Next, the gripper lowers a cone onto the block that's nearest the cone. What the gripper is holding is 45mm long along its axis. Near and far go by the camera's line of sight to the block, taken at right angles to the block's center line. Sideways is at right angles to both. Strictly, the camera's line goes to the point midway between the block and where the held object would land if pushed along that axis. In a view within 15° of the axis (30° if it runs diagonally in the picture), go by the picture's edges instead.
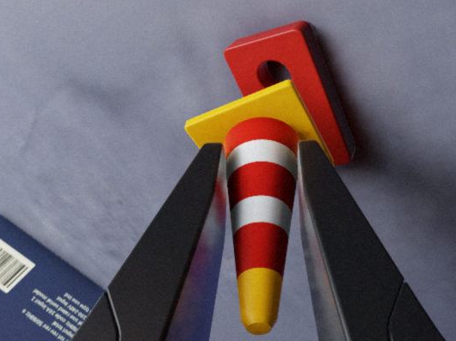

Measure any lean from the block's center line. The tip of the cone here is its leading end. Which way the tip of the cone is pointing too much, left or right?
It points too much to the left.
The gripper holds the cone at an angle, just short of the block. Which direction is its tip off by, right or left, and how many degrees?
Left, 20.4 degrees
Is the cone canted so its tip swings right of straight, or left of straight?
Left
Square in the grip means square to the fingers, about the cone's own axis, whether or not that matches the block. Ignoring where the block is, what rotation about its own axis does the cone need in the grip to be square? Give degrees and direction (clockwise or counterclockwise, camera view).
23.9° clockwise
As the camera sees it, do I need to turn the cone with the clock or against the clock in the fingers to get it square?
with
